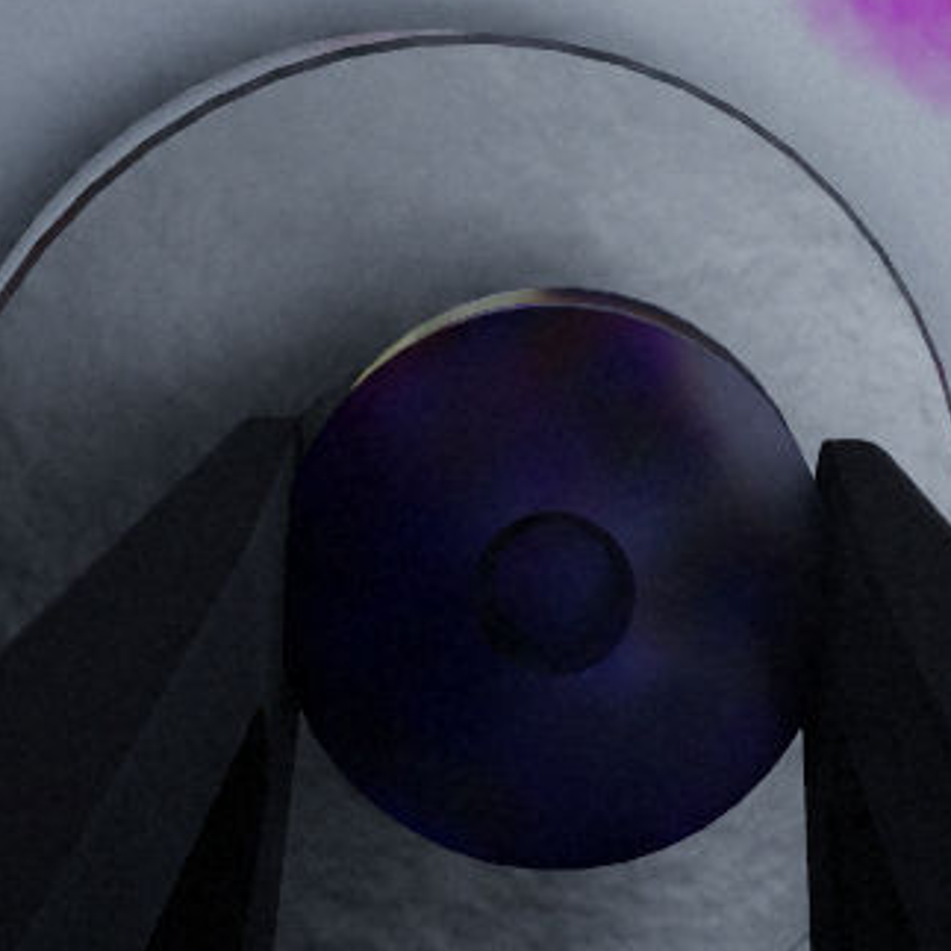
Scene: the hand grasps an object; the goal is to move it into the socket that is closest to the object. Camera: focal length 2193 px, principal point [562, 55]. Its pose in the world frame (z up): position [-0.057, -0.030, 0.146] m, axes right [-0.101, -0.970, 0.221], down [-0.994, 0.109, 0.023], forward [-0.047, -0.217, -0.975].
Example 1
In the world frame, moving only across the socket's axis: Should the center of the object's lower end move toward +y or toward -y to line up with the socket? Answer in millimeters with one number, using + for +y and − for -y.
3.0
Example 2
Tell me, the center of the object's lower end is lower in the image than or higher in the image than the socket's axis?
higher
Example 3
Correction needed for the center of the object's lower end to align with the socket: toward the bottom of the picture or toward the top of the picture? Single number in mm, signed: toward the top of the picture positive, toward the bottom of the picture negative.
-5.0
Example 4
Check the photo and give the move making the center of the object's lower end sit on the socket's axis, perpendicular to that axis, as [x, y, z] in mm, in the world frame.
[-4.7, 3.0, 0.0]
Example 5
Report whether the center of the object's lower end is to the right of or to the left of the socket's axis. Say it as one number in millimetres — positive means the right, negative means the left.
2.5
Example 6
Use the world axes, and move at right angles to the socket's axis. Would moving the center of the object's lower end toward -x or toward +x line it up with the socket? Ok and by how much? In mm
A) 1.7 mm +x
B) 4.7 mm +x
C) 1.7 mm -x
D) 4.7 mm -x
D
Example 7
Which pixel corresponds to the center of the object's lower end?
[558, 541]
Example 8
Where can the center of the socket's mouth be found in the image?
[469, 575]
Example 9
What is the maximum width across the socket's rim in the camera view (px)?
487 px
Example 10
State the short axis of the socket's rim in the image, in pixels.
456 px
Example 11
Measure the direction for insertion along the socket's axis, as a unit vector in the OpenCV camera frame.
[-0.22, -0.02, 0.98]
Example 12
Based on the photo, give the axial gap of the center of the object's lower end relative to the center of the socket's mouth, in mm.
12.7 mm
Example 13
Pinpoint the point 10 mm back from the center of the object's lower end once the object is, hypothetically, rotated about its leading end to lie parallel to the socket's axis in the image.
[602, 589]
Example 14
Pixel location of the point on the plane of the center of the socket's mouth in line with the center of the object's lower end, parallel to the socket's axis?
[511, 489]
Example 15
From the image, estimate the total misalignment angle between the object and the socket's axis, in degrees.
13.9°
